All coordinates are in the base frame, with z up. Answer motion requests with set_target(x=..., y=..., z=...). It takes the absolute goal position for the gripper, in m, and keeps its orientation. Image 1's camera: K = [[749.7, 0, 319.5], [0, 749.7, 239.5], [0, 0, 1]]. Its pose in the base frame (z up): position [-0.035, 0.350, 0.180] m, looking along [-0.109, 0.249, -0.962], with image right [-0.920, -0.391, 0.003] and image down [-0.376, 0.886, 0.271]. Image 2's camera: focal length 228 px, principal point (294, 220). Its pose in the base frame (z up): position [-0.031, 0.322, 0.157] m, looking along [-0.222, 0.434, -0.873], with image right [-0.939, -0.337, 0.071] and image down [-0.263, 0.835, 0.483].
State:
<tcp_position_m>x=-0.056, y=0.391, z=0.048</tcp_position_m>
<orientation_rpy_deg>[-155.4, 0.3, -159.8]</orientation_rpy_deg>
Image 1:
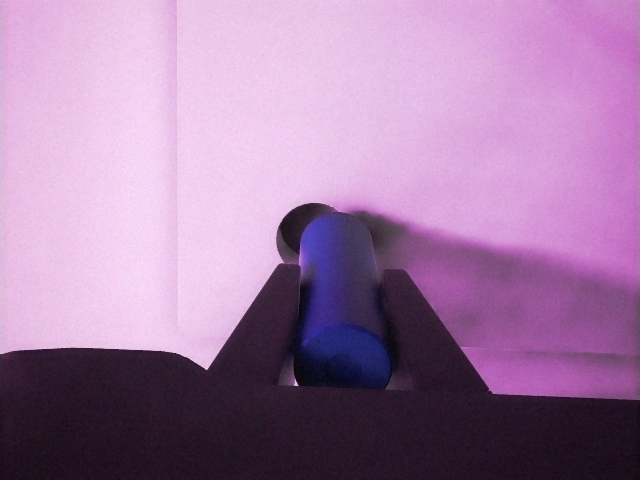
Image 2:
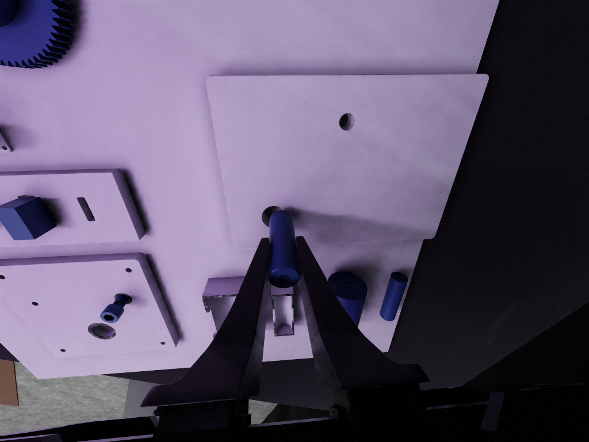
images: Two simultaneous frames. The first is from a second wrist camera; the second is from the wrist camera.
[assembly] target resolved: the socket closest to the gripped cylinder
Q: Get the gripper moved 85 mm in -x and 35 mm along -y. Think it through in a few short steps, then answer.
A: Now at x=-0.056, y=0.391, z=0.048
Move by x=-0.085, y=-0.035, z=0.000
x: -0.056 - 0.085 = -0.141
y: 0.391 - 0.035 = 0.356
z: 0.048 + 0.000 = 0.048
So: set_target(x=-0.141, y=0.356, z=0.048)
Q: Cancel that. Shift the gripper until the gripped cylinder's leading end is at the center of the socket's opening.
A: set_target(x=-0.052, y=0.393, z=0.043)
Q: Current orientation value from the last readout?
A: [-155.4, 0.3, -159.8]
